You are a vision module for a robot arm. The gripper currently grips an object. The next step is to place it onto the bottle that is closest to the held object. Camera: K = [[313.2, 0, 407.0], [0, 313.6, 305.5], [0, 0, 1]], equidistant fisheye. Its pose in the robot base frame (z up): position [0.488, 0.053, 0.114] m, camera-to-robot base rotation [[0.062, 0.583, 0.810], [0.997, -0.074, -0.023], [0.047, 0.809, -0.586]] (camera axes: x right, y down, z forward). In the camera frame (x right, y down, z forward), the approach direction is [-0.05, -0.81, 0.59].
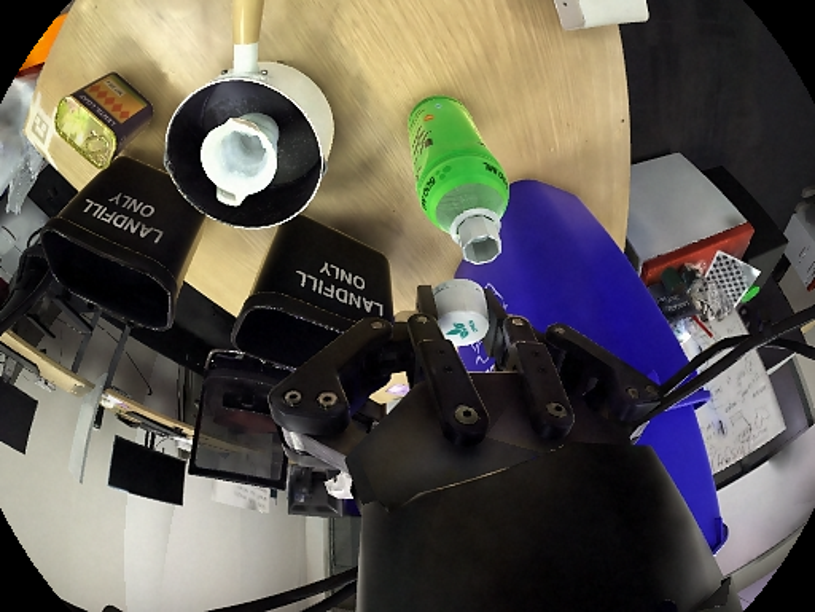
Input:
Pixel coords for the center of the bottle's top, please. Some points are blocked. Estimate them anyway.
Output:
(482, 250)
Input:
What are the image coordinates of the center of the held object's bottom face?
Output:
(456, 298)
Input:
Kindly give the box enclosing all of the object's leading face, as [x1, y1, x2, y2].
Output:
[428, 278, 484, 315]
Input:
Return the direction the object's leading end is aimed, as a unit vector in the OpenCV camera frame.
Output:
[0.00, -0.76, 0.65]
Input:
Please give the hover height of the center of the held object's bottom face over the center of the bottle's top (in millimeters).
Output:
29.5 mm
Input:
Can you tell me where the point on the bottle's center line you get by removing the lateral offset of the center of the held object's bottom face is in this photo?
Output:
(493, 290)
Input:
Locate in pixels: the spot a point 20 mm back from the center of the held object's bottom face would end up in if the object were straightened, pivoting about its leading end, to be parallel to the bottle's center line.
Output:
(461, 331)
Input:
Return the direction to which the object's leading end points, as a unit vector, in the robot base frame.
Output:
[0.08, 0.04, -1.00]
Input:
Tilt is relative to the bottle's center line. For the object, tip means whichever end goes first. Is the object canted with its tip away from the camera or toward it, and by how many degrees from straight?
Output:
Tip away from the camera, 5°
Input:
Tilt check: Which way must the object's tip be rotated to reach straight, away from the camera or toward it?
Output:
The tip must be rotated 5° toward the camera.
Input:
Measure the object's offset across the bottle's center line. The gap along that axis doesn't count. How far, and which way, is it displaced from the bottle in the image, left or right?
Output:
20.0 mm left
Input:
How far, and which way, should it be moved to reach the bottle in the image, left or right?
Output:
20.0 mm right
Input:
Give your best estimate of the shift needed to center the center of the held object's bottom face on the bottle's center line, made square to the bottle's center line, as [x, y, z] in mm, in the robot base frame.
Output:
[-4.9, 19.4, 0.0]
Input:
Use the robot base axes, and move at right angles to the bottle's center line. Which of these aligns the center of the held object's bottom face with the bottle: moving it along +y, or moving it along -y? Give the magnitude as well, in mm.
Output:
+y, 19.4 mm
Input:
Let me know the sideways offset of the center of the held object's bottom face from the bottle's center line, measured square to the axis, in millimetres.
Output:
20.0 mm
